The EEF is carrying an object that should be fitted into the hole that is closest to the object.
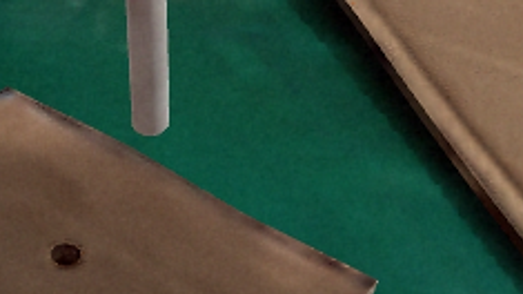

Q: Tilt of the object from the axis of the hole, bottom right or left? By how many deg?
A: 8 degrees right

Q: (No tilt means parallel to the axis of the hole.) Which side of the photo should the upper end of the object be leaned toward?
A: The right.

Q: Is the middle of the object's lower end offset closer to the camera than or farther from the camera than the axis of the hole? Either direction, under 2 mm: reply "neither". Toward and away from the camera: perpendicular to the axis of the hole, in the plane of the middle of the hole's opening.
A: Farther

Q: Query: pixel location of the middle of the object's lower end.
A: (150, 128)

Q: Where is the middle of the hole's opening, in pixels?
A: (65, 254)

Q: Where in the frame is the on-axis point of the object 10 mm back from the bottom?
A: (148, 62)

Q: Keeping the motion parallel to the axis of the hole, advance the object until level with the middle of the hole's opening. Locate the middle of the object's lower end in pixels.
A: (134, 248)
